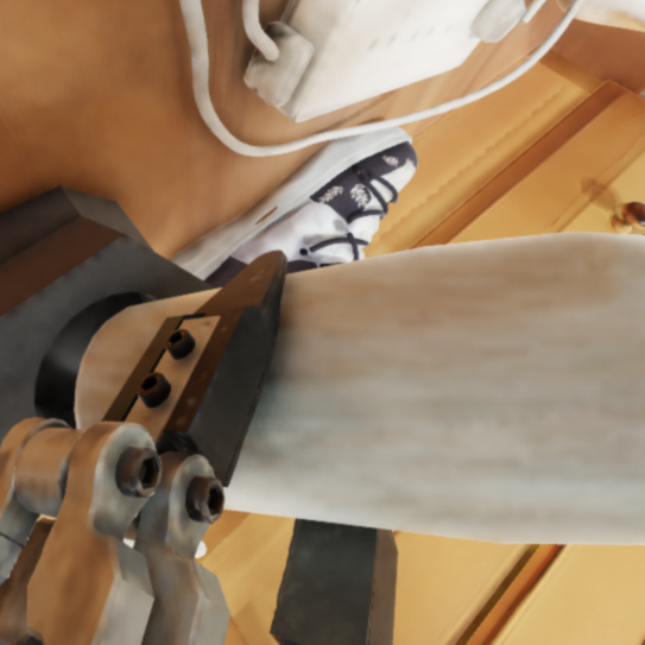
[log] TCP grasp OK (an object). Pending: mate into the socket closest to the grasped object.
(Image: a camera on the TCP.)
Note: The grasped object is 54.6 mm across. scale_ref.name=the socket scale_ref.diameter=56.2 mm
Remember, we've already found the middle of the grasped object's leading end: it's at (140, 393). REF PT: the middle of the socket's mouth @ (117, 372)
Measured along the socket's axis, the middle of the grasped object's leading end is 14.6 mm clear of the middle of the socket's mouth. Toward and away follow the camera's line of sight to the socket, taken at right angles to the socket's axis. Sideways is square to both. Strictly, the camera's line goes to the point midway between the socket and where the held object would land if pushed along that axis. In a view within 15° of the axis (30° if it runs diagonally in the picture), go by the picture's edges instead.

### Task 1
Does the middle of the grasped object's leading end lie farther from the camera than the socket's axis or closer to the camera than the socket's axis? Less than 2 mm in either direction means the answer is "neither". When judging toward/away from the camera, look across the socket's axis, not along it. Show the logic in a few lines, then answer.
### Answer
Leading end at (140, 393), socket at (117, 372)
Gap along the axis ≈ 14.6 mm
Pushed straight in, it lands at (120, 373)
Its miss has a component of 1.9 px farther from the camera
Scale that way ≈ 2.31 px/mm
Offset = 1.9 / 2.31 = 0.8 mm
Answer: neither
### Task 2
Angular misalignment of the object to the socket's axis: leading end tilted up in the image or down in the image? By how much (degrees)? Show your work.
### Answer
Leading end at (140, 393)
50 mm back along its center line: (280, 386)
If it were straight, that would be at (246, 496)
The difference has a component of 106.0 px up in the image
At about 4.3 px/mm, that's 106.0 / 4.3 = 24.7 mm
Its rear end leans asin(24.7 / 50) = 30° that way, so its leading end points down in the image
Answer: 30° down
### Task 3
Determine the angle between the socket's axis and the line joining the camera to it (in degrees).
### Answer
38
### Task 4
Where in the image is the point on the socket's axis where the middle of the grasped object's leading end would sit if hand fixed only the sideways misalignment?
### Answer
(138, 392)
